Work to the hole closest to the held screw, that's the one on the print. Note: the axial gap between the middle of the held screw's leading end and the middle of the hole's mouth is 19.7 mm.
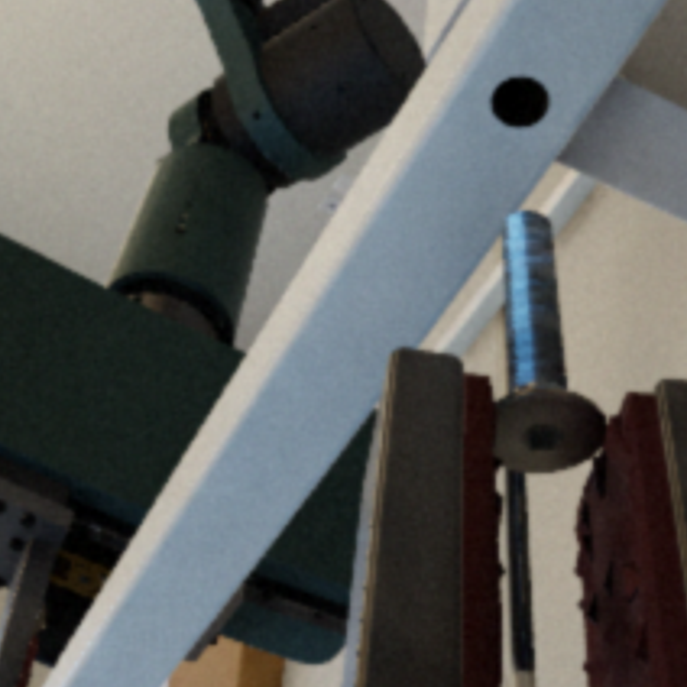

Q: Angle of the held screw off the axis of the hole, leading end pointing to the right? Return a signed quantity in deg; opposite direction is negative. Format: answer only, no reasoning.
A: 1
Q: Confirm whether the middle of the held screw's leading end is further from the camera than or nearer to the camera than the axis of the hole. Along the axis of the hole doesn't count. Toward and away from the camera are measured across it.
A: Further
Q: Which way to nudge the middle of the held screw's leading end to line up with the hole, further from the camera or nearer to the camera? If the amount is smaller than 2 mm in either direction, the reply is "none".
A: Nearer
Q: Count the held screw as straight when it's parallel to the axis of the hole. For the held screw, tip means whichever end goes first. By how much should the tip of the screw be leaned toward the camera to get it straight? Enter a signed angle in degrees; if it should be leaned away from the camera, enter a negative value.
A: -6°
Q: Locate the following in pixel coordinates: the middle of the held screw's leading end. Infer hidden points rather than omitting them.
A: (526, 225)
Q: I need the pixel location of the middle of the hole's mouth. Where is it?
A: (520, 102)
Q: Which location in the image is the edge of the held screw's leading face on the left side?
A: (501, 227)
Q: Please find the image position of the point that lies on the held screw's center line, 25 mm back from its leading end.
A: (541, 430)
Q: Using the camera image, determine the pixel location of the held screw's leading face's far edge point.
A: (528, 244)
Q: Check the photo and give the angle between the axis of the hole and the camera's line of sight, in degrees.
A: 29°
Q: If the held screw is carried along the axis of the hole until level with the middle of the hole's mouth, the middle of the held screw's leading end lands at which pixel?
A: (517, 123)
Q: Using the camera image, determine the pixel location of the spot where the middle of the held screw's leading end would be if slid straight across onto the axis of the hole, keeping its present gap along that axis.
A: (529, 202)
